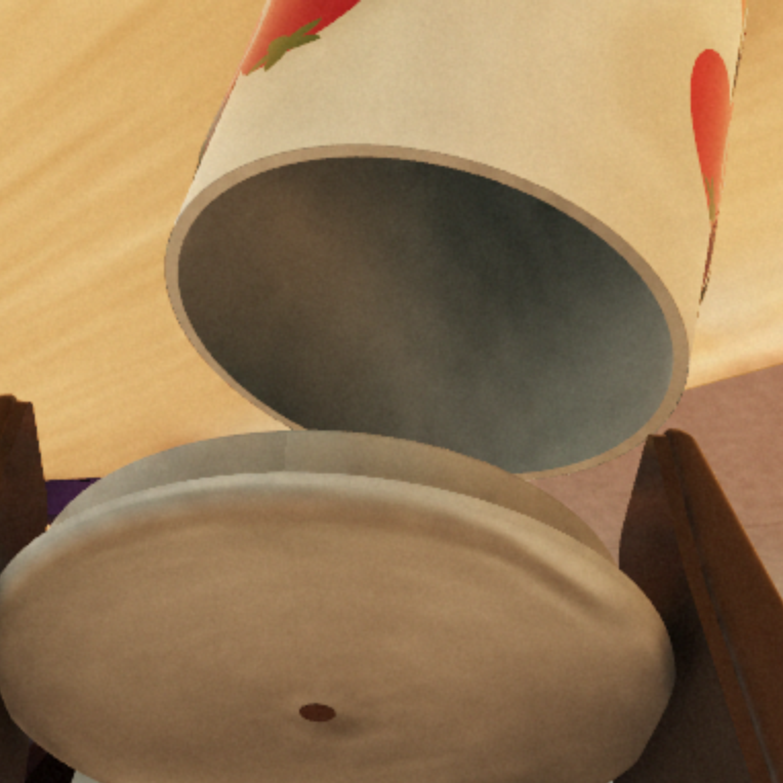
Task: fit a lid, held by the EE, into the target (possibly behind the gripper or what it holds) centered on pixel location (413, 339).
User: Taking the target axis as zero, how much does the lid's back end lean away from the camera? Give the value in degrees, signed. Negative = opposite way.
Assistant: -10
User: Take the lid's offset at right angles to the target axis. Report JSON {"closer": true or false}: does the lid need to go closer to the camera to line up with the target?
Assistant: {"closer": false}
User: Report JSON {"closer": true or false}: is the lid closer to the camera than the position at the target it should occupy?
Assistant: {"closer": true}
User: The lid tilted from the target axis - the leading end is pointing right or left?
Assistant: Left
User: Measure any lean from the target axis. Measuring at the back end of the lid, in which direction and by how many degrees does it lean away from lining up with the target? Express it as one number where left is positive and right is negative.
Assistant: -11°
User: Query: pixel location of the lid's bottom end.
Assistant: (325, 615)
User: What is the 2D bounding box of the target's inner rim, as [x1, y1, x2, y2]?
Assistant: [177, 157, 672, 474]
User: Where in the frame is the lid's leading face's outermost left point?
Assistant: (35, 576)
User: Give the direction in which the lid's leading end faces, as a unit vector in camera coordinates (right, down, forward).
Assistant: [0.09, -0.77, 0.63]
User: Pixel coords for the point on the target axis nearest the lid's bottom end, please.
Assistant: (327, 635)
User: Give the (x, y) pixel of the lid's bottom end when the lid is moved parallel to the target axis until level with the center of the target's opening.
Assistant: (414, 312)
